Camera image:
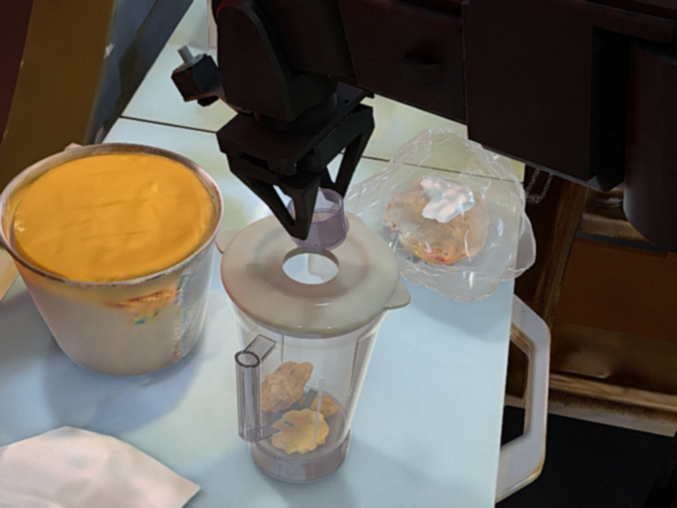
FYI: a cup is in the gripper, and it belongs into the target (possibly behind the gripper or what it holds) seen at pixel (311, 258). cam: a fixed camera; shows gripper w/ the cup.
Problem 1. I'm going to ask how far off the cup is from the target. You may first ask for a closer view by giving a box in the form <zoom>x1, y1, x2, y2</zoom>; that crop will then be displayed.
<zoom>200, 90, 470, 360</zoom>
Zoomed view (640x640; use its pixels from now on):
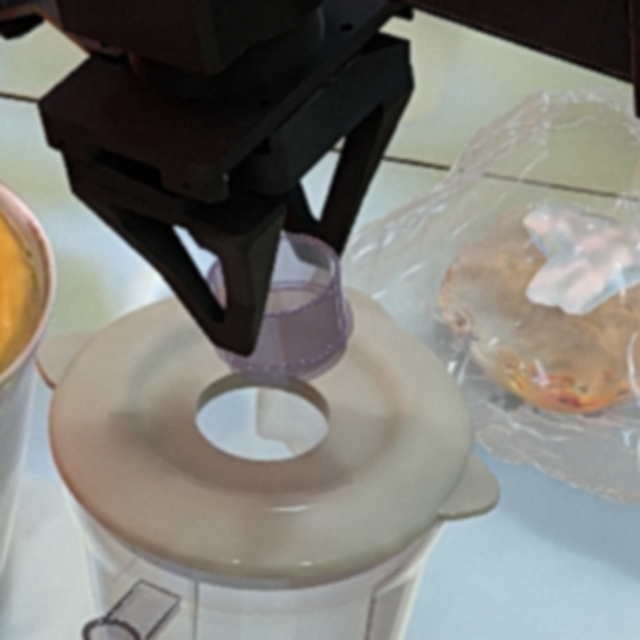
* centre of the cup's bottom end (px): [285, 346]
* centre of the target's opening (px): [264, 399]
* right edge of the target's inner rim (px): [404, 409]
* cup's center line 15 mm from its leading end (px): [278, 309]
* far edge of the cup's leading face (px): [288, 308]
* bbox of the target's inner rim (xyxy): [123, 311, 403, 495]
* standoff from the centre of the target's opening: 0.022 m
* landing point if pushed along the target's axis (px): [281, 398]

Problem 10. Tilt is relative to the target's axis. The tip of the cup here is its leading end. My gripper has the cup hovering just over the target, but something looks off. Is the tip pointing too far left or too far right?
Too far right.

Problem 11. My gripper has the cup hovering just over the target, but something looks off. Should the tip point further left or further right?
Further left.
